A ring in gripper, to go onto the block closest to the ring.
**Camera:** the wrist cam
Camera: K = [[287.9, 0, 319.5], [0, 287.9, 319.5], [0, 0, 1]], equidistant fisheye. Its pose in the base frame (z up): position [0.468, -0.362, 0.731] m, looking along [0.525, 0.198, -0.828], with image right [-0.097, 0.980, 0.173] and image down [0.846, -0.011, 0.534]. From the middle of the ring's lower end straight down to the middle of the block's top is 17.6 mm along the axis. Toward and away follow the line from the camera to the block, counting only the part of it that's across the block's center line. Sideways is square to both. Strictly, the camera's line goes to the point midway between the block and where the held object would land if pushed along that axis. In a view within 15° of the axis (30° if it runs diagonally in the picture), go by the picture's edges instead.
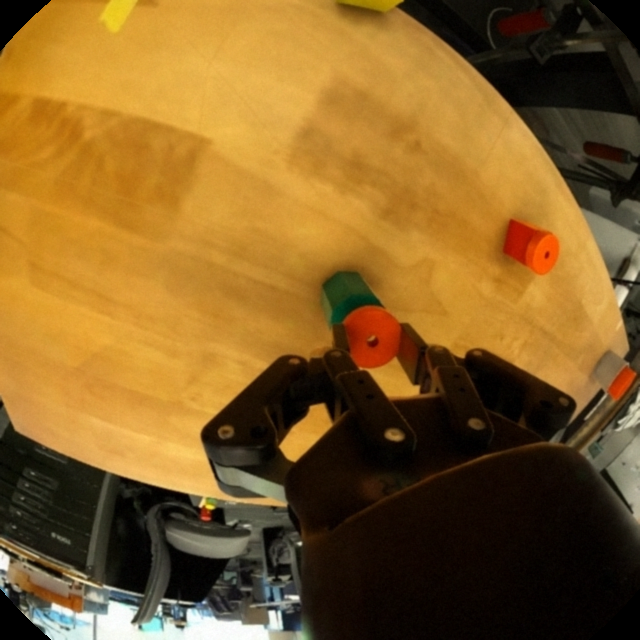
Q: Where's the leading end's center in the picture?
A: (369, 334)

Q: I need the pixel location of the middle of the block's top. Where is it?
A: (358, 320)

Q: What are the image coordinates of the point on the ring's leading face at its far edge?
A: (381, 358)

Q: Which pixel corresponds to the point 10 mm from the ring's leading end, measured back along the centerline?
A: (372, 341)

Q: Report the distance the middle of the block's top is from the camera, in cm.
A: 18.9 cm

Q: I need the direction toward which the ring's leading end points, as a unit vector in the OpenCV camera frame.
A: [-0.03, -0.33, 0.94]

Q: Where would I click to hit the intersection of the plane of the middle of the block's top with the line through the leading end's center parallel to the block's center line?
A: (361, 319)

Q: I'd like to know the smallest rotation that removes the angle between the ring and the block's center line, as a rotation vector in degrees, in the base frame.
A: [-9, 13, 0]

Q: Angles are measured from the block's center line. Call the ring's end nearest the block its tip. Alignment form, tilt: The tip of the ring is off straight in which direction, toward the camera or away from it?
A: The tip is off straight by 16° away from the camera.

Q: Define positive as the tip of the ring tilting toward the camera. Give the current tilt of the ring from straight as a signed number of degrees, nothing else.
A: -16

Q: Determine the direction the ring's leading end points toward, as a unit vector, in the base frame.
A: [0.22, 0.16, -0.96]

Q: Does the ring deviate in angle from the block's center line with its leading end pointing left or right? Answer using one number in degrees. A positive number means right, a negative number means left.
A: 1
